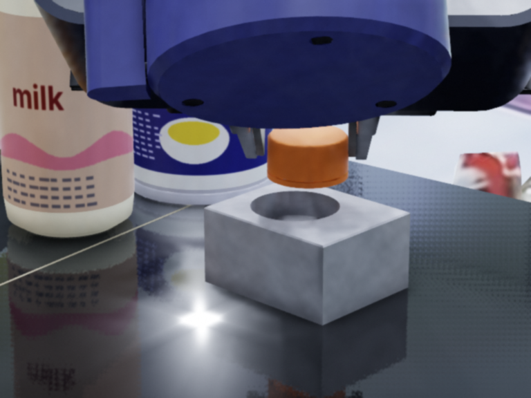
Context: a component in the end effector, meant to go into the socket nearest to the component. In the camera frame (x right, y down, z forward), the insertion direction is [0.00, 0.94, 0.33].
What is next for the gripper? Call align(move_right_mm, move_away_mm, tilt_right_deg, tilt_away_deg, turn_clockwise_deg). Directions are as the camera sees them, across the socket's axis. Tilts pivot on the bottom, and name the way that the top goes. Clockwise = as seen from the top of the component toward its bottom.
align(-4.9, 0.9, 0, 0, 0)
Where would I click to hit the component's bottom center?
[307, 176]
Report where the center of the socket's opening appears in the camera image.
[295, 205]
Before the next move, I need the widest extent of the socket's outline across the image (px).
89 px
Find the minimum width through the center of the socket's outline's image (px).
30 px
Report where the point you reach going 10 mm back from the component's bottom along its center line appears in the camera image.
[307, 152]
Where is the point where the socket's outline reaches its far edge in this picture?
[295, 190]
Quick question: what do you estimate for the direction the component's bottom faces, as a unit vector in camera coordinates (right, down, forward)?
[0.00, 0.94, 0.33]
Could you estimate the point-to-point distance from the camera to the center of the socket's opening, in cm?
65.6 cm
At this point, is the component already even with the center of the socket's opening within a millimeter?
no
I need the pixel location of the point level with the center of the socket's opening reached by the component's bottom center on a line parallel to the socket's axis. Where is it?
[307, 206]
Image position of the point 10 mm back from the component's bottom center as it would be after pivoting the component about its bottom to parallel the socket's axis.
[307, 152]
